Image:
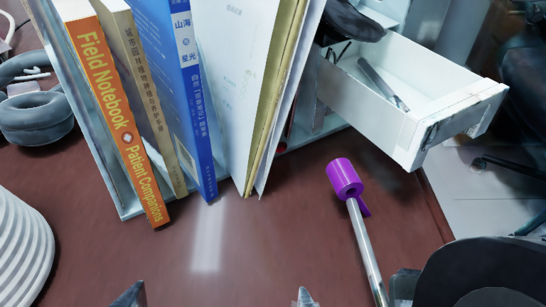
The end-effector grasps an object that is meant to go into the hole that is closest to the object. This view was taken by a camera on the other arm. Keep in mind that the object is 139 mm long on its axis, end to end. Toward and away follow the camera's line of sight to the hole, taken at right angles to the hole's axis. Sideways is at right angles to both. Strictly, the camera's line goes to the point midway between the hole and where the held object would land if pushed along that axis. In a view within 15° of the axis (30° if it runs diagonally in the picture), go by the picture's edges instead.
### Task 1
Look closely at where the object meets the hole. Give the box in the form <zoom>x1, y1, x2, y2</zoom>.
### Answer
<zoom>310, 160, 410, 260</zoom>
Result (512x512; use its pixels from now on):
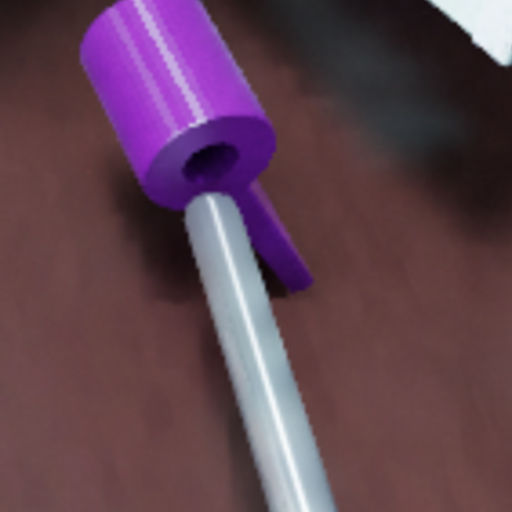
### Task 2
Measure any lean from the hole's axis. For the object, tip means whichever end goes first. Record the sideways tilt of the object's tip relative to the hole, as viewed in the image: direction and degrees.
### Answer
Right, 7.5°
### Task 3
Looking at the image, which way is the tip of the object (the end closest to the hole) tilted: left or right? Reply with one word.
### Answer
right
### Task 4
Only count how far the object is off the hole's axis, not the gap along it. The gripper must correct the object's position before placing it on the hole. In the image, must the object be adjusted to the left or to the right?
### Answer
To the right
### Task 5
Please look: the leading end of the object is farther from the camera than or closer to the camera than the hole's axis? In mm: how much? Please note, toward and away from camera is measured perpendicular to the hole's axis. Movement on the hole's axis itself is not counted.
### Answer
5 mm farther
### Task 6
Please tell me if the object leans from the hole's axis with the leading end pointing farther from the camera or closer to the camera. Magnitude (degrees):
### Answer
10.9° farther
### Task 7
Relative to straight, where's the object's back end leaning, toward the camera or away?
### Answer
It's leaning toward the camera.
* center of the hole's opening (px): (210, 163)
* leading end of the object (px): (208, 204)
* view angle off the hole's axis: 55.8°
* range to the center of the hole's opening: 35.3 cm
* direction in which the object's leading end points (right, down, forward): [-0.05, -0.60, 0.80]
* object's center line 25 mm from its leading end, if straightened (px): (264, 312)
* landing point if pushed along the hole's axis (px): (198, 187)
